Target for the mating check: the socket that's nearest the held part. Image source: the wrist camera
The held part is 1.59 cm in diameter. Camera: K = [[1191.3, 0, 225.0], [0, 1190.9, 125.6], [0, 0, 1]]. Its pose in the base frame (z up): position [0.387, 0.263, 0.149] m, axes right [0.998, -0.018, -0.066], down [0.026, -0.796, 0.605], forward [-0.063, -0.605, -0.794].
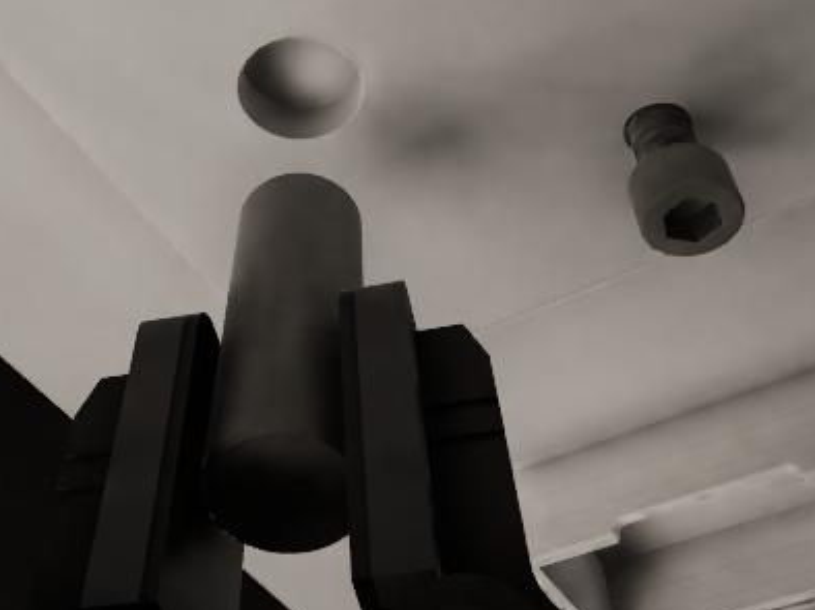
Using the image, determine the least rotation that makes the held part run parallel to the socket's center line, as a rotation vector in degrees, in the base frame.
[11, 1, 0]
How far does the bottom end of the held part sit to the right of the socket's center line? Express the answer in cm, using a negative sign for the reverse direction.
0.04
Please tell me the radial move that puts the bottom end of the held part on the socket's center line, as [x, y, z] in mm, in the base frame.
[-0.4, 9.1, 0.0]
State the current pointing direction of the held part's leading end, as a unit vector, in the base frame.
[0.02, -0.19, -0.98]
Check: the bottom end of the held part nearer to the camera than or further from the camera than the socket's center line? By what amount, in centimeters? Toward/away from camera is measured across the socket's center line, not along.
0.91 cm further
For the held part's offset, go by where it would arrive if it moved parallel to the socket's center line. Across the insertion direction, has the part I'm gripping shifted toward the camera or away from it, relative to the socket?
It has shifted away from the camera.
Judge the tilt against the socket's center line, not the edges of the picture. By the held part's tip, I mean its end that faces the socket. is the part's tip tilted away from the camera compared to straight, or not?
yes
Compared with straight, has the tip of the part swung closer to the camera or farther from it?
farther
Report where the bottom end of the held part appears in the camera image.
(300,224)
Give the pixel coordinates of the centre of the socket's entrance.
(300,89)
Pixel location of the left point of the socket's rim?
(237,88)
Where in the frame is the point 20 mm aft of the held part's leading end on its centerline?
(294,313)
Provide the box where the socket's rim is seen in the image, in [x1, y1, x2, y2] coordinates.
[238, 37, 363, 139]
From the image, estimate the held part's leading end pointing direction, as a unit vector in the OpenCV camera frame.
[0.09, -0.44, 0.89]
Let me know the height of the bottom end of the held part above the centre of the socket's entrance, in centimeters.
1.75
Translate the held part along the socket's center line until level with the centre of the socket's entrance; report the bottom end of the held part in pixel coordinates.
(302,142)
